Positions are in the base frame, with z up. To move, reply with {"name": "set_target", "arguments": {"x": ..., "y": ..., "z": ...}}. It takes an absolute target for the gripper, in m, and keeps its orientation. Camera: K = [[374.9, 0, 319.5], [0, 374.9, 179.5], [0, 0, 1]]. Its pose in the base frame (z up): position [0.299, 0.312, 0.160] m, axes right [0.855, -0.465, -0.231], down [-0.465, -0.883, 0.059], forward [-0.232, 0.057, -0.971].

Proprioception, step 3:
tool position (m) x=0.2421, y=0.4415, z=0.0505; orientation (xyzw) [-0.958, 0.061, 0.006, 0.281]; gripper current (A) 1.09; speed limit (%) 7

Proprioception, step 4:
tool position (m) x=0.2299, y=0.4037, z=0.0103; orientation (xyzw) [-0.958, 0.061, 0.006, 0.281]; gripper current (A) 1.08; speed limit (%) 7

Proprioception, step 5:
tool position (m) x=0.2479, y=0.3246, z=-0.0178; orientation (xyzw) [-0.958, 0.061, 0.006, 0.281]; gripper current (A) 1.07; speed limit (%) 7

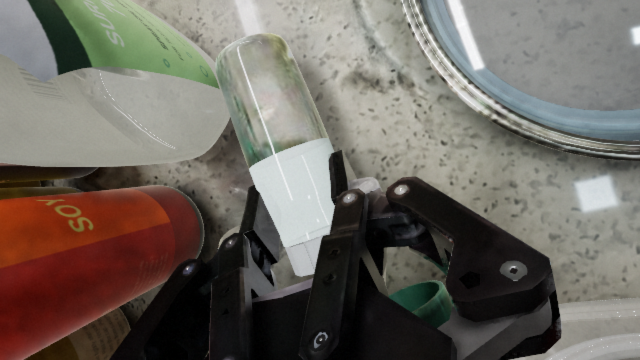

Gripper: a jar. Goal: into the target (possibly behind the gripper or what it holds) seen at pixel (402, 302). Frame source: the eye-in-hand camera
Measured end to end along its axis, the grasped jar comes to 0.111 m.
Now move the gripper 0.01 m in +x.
{"name": "set_target", "arguments": {"x": 0.2579, "y": 0.3246, "z": -0.0178}}
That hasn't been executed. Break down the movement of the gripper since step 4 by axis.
x=0.0180, y=-0.0791, z=-0.0281
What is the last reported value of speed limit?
7%
